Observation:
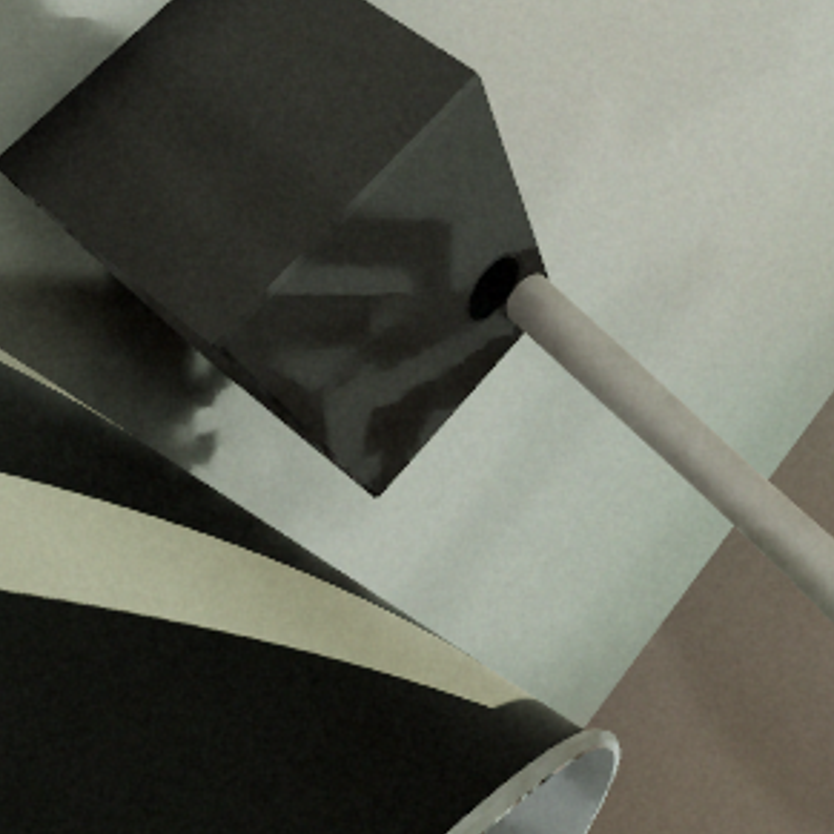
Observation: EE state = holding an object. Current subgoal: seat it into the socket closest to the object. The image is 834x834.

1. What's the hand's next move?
Swing the object's tail end 6 degrees up in the image and 7 degrees away from the camera, pivoting on its leading end. Move the object 1.8 mm down in the image. Then slide it straight in.

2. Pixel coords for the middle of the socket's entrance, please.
(493, 288)

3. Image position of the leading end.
(526, 296)

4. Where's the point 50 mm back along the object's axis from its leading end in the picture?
(786, 536)

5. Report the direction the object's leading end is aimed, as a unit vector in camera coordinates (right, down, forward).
[-0.67, -0.61, 0.42]

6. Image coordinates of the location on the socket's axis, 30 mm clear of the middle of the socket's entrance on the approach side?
(659, 408)

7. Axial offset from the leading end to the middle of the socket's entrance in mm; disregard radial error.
5.0 mm

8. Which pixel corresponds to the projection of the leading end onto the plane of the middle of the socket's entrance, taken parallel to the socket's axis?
(500, 278)

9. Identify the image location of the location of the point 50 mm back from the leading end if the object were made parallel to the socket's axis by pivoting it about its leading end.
(821, 507)
